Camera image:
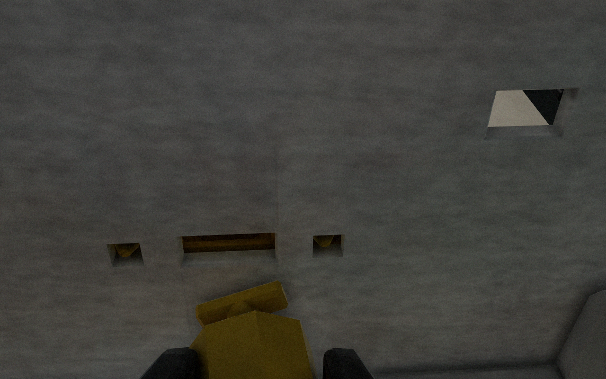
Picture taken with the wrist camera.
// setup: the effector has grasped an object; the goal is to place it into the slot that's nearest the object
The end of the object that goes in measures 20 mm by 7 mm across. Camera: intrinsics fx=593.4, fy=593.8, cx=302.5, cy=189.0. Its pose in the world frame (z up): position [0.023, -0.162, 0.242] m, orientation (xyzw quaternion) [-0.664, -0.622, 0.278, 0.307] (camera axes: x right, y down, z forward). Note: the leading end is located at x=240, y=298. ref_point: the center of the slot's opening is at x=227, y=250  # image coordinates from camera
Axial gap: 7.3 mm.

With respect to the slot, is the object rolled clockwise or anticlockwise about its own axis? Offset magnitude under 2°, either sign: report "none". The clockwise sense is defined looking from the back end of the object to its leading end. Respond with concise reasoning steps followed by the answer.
Across its leading end, its midline runs from x=198, y=311 to x=282, y=285
Matched to the slot, that would run from x=196, y=305 to x=284, y=292
So it's rolled about 14° anticlockwise
Answer: anticlockwise
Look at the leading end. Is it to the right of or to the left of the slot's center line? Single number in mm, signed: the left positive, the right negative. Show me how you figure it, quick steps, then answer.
Leading end at x=240, y=298, slot at x=227, y=250
Gap along the axis ≈ 7.3 mm
Pushed straight in, it lands at x=241, y=274
Its miss has a component of 13.8 px to the right
Scale that way ≈ 4.33 px/mm
Offset = 13.8 / 4.33 = 3.2 mm
Answer: -3.2
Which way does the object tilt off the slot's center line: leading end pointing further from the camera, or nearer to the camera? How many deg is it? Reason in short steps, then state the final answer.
If it were straight, the object would be seen about 49° from end-on
It's seen about 52° from end-on
Its back end leans 52 - 49 = 3° further from the camera, so its leading end points nearer to the camera
Answer: 3° nearer
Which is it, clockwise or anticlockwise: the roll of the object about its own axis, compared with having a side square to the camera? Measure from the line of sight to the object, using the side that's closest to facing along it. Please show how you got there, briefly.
Across its leading end, its midline runs from x=198, y=311 to x=282, y=285
Square to the camera, that would run from x=196, y=306 to x=284, y=291
So it's rolled about 12° anticlockwise
Answer: anticlockwise
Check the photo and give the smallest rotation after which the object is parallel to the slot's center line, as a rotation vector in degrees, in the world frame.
[0, -3, -7]
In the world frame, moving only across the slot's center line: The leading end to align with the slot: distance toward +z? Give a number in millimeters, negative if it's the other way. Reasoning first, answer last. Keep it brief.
Move to the right ≈ -3.2 mm, along [0.00, 1.00, -0.08]
Move further from the camera ≈ -8.0 mm, along [0.04, -0.08, -1.00]
z: -3.2 × -0.08 + -8.0 × -1.0 = 8.3 mm
Answer: 8.3
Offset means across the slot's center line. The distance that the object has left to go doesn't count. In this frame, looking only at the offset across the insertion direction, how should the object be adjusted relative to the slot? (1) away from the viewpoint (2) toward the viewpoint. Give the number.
2
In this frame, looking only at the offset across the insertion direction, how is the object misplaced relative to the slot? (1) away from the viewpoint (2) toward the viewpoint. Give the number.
1
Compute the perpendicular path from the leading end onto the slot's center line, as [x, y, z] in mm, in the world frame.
[-0.3, -2.5, 8.2]
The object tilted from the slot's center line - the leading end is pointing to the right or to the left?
left
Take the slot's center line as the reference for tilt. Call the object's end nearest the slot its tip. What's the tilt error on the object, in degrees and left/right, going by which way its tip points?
7° left
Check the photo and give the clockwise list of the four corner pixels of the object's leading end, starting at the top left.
x=193, y=302, x=278, y=276, x=286, y=294, x=204, y=320
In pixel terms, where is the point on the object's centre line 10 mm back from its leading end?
x=246, y=335
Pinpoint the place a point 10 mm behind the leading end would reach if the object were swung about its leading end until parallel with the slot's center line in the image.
x=240, y=334
